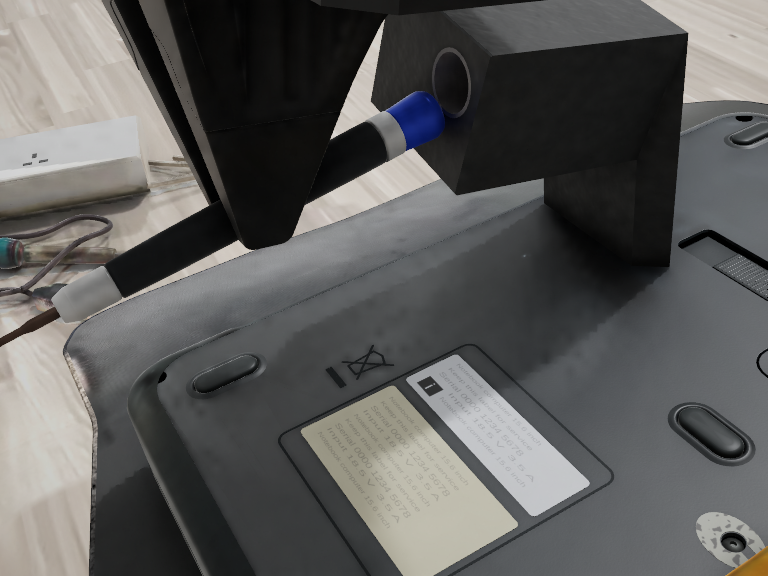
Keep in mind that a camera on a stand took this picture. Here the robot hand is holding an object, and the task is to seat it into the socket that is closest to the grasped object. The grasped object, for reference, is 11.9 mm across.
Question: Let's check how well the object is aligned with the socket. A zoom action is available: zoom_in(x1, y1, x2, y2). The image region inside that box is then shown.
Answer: zoom_in(330, 40, 550, 260)
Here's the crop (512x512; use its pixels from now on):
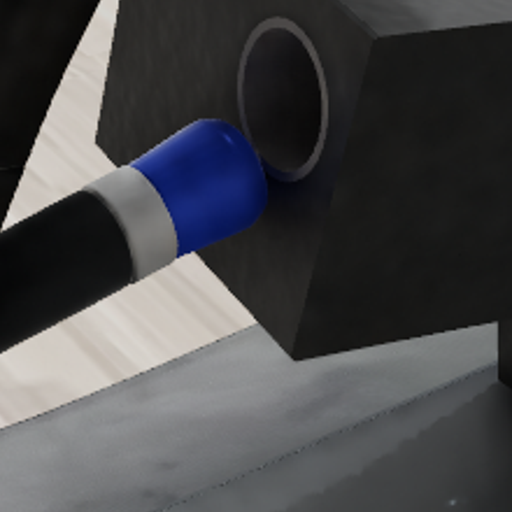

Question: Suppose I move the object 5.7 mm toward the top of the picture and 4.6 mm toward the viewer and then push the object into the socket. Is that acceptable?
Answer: No. Tilt the object's rear end 18° toward the top of the picture and 6° toward the viewer, pivoting on its leading end. Then make that move, and guide it straight in.

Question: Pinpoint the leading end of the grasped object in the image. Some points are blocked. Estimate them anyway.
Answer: [241, 164]

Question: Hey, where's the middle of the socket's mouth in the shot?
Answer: [281, 100]

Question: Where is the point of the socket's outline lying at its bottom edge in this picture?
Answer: [289, 172]

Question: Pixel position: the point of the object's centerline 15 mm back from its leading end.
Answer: [118, 230]

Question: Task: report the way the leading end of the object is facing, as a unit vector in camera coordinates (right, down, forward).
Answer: [0.83, -0.49, 0.28]

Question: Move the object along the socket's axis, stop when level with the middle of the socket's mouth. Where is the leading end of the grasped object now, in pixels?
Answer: [263, 161]
